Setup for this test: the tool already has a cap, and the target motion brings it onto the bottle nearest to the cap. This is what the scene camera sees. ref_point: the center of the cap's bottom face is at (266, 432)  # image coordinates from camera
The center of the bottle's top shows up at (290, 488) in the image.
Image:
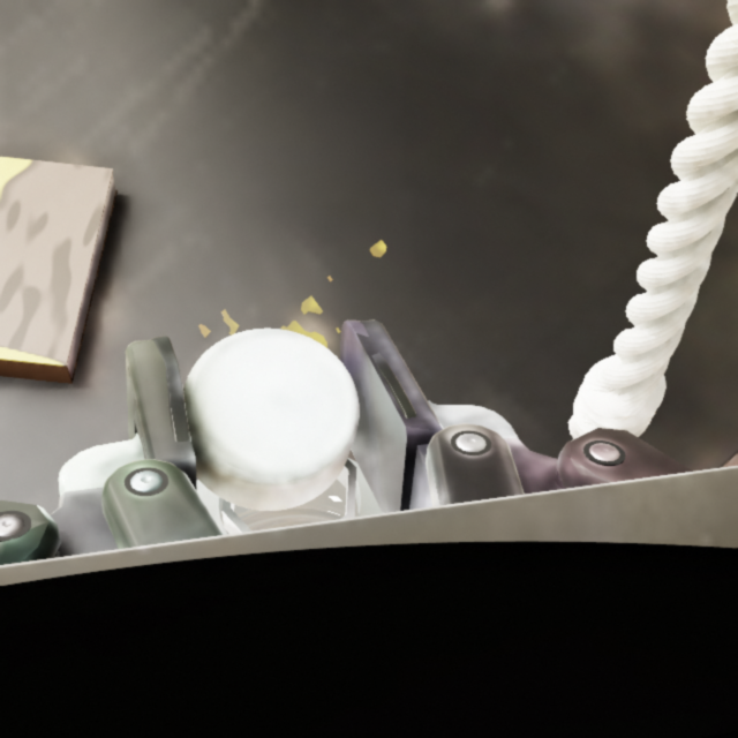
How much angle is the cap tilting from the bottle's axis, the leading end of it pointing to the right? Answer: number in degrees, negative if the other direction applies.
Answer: -5

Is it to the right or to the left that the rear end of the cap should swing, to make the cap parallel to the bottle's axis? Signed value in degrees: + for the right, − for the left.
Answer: -5

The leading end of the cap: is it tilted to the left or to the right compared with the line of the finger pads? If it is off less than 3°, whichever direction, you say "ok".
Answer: ok

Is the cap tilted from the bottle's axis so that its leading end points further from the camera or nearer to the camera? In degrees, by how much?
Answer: 1° nearer

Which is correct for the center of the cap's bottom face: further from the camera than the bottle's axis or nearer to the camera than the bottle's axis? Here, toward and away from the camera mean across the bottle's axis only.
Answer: Further

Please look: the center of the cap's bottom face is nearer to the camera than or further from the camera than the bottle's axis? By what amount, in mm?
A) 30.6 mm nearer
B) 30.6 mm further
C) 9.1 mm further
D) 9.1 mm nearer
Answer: C

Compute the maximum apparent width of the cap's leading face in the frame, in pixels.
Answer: 171

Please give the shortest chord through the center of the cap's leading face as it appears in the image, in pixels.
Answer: 151

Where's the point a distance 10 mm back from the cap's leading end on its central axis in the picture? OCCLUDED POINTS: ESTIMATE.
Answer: (271, 405)

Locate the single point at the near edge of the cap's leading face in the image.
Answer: (266, 511)

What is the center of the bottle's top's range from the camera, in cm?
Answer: 19.9 cm

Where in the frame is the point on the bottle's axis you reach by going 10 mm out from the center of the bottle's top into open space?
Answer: (290, 463)

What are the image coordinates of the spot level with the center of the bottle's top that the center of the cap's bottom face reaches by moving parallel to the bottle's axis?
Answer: (266, 440)
